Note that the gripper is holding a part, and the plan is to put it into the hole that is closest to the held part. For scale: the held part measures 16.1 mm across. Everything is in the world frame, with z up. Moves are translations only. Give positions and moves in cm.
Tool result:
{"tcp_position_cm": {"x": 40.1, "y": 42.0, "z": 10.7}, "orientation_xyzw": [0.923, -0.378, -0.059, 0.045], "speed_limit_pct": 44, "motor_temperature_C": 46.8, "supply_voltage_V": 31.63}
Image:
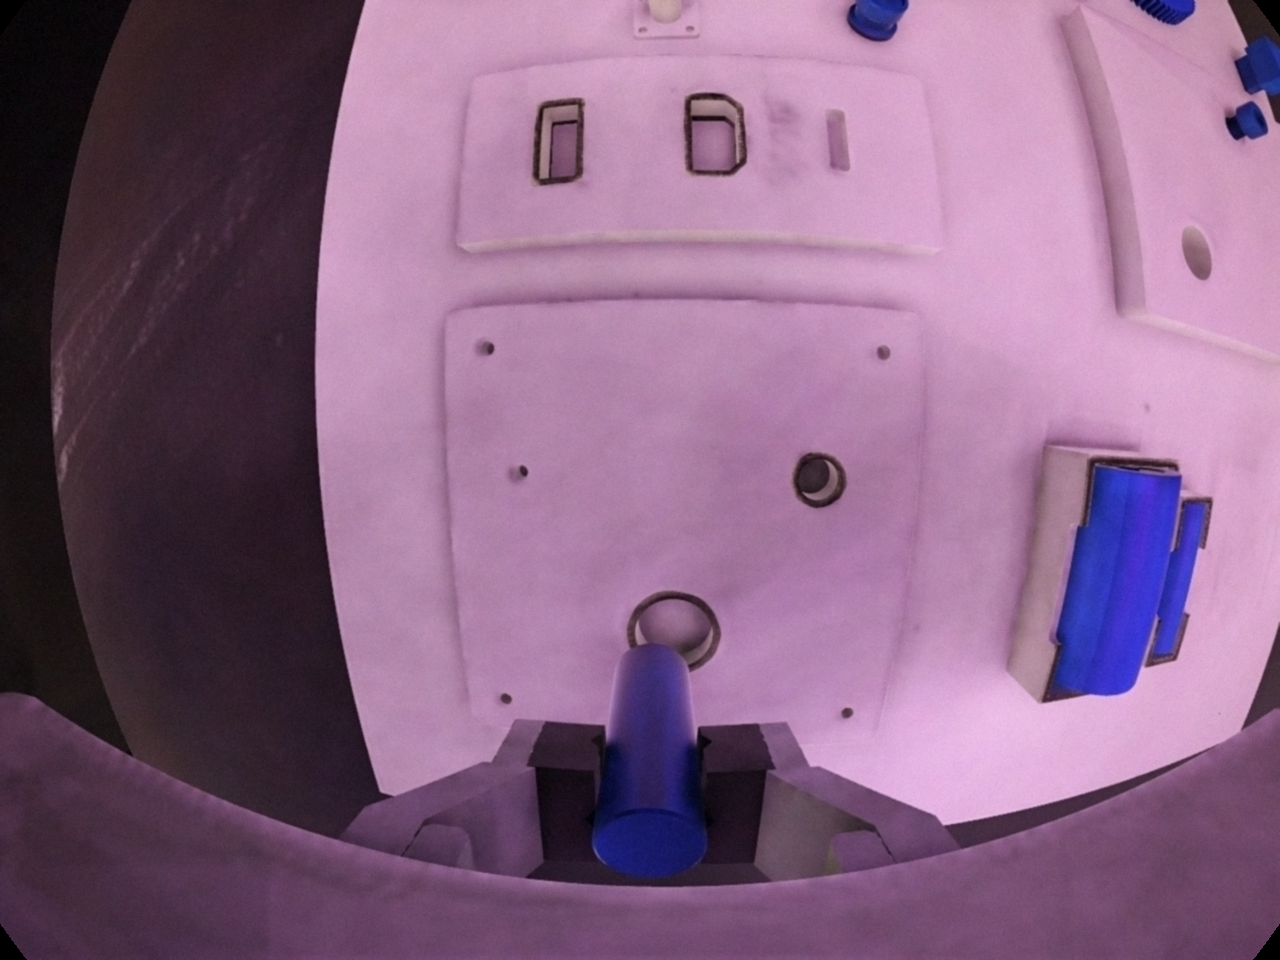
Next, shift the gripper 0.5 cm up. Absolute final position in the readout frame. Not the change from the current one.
{"x": 40.1, "y": 42.0, "z": 11.2}
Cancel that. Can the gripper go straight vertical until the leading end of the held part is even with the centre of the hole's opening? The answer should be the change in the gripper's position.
{"x": 0.0, "y": 0.0, "z": -1.5}
